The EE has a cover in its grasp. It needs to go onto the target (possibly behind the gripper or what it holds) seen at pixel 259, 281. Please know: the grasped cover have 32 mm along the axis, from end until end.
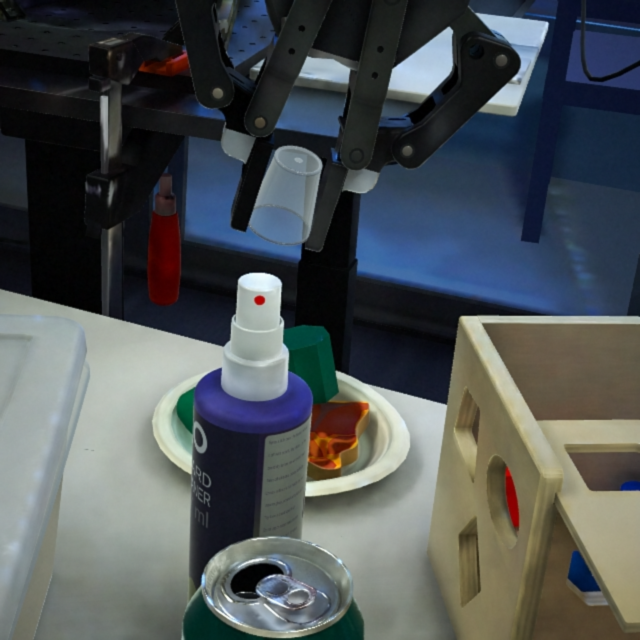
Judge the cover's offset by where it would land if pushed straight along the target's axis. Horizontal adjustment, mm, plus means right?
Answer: -6 mm
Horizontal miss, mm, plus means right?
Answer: 6 mm
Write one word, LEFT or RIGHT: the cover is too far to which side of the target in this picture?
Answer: RIGHT
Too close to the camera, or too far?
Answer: Too close.
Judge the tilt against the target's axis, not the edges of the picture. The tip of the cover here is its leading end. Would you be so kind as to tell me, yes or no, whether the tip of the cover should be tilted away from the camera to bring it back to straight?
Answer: No
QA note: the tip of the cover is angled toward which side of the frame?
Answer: Left
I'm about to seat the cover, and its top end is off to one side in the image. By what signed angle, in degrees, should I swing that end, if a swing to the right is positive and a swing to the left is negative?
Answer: -11.2°
